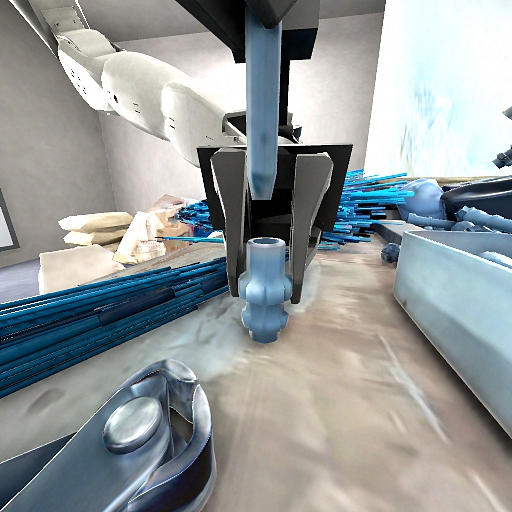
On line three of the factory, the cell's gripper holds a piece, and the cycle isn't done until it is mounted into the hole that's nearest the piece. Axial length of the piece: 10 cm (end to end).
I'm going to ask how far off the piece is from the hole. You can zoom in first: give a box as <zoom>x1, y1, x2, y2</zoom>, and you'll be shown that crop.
<zoom>150, 110, 350, 310</zoom>
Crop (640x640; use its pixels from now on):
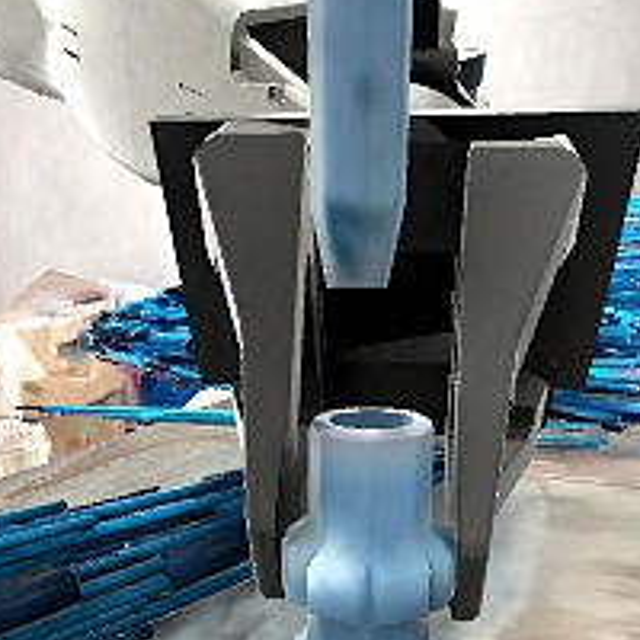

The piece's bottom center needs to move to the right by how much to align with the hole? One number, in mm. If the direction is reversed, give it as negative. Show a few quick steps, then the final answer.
Bottom at (356, 287), hole at (371, 419)
Gap along the axis ≈ 15.7 mm
Pushed straight in, it lands at (356, 422)
Its miss has a component of 14.7 px to the left
Scale that way ≈ 8.29 px/mm
Offset = 14.7 / 8.29 = 1.8 mm
=> 1.8

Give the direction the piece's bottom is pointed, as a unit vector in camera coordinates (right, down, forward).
[-0.01, 0.96, 0.27]

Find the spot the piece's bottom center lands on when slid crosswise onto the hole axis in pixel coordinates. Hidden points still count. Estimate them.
(372, 286)
